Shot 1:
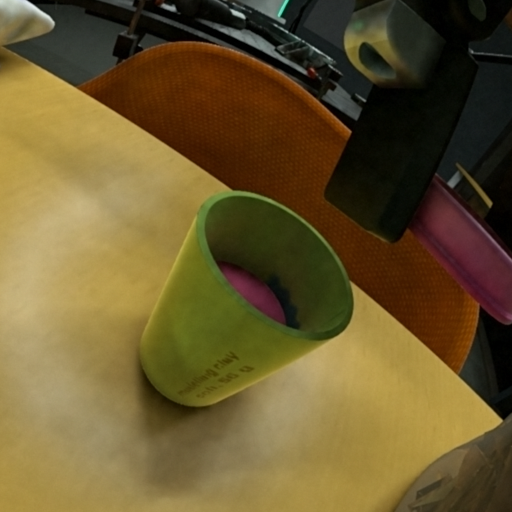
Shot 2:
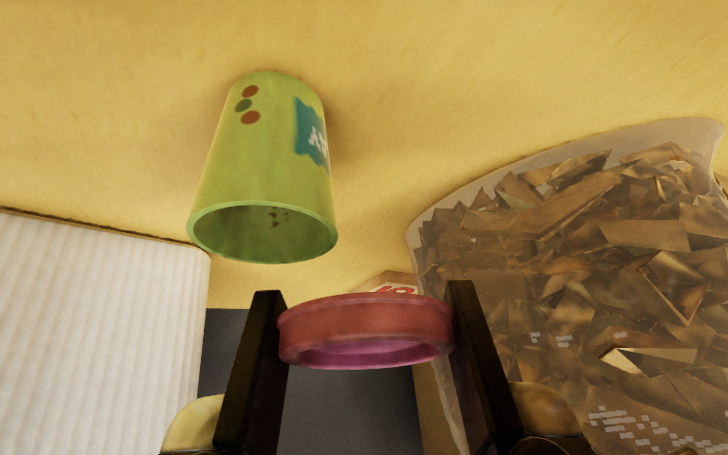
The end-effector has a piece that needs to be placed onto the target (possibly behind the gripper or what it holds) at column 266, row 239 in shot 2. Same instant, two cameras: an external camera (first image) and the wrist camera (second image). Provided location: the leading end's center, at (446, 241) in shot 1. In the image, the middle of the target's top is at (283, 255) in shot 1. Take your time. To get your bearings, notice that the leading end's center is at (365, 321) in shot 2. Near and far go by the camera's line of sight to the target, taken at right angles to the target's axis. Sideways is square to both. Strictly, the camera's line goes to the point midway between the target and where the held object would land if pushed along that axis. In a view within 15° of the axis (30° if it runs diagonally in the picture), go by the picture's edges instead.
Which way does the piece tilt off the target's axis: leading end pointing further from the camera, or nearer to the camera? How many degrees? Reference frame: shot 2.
Further, 5°

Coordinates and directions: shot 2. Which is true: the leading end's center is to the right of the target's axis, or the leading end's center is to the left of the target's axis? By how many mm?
Right, 30 mm

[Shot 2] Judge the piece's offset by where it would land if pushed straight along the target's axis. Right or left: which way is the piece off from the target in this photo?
It's off to the right.

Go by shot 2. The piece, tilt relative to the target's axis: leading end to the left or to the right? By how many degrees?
Right, 1°
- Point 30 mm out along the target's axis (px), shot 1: (365, 156)
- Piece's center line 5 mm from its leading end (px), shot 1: (459, 225)
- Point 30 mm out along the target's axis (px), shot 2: (257, 339)
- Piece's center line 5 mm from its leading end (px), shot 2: (366, 339)
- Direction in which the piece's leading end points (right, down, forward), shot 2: [-0.05, -0.85, 0.52]
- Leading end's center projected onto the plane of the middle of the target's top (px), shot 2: (360, 237)
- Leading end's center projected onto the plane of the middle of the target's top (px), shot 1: (372, 306)

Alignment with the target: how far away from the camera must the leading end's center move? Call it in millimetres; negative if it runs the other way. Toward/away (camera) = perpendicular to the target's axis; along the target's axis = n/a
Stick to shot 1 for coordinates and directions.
-16
